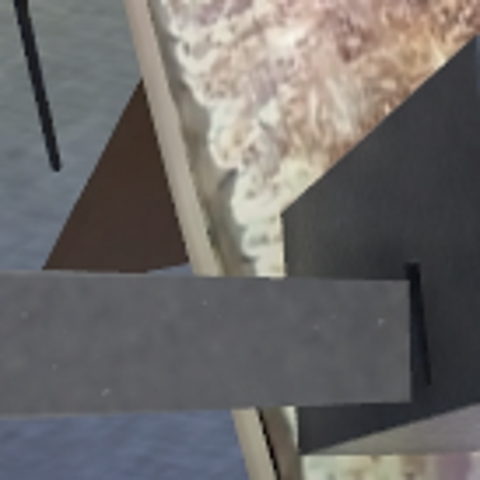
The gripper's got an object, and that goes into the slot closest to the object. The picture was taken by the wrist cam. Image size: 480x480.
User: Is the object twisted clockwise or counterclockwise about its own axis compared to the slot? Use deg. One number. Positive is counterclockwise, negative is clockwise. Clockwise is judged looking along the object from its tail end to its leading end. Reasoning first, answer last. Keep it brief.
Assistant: Across its leading end, its midline runs from [402, 281] to [405, 400]
Matched to the slot, that would run from [397, 282] to [410, 399]
So it's rolled about 12° clockwise
Answer: -12
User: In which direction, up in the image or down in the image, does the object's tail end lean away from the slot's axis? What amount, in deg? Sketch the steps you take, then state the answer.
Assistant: Leading end at [403, 340]
50 mm back along its center line: [135, 343]
If it were straight, that would be at [135, 341]
The difference has a component of 2.4 px down in the image
At about 5.79 px/mm, that's 2.4 / 5.79 = 0.4 mm
Its tail end leans asin(0.4 / 50) = 0° that way
Answer: 0 degrees
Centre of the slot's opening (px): [417, 322]
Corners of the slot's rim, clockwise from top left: [403, 263], [417, 255], [431, 384], [417, 389]
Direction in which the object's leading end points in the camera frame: [0.98, 0.01, 0.21]
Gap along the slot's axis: 3.1 mm
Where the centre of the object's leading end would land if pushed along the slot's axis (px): [419, 340]
